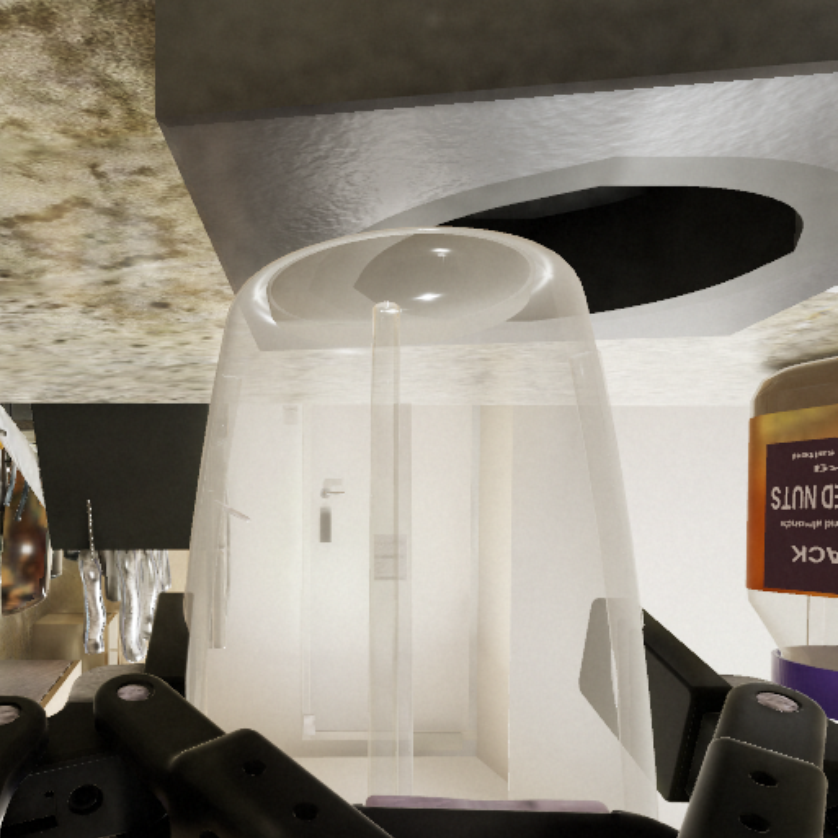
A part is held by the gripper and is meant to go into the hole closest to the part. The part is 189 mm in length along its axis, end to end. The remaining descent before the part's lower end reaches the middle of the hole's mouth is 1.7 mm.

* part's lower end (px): (395, 288)
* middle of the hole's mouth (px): (557, 270)
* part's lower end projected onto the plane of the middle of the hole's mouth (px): (395, 279)
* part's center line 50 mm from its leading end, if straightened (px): (393, 536)
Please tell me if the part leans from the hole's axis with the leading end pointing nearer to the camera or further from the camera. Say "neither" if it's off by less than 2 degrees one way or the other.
further
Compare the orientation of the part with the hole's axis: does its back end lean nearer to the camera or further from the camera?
nearer
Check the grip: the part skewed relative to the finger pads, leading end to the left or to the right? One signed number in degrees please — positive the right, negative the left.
0
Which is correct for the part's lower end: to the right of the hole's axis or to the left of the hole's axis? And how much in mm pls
left, 30 mm
